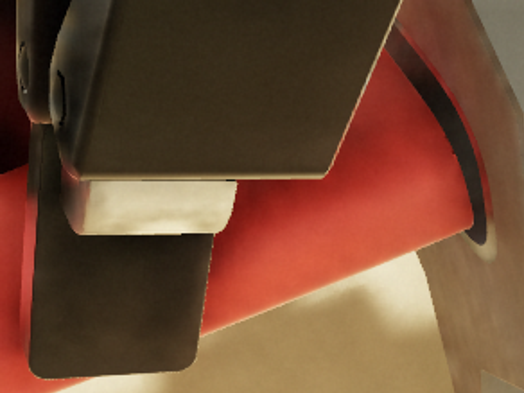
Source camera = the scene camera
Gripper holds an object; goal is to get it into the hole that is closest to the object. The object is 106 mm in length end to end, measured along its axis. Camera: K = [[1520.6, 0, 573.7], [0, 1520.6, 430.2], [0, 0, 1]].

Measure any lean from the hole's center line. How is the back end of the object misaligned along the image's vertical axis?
Tilted down
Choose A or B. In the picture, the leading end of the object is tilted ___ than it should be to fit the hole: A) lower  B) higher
B
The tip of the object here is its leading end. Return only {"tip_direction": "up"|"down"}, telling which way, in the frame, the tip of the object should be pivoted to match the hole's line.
{"tip_direction": "down"}
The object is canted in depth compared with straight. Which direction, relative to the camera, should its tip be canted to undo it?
Away from the camera
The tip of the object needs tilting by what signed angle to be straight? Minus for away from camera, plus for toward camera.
-2°
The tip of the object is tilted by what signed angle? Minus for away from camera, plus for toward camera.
+2°
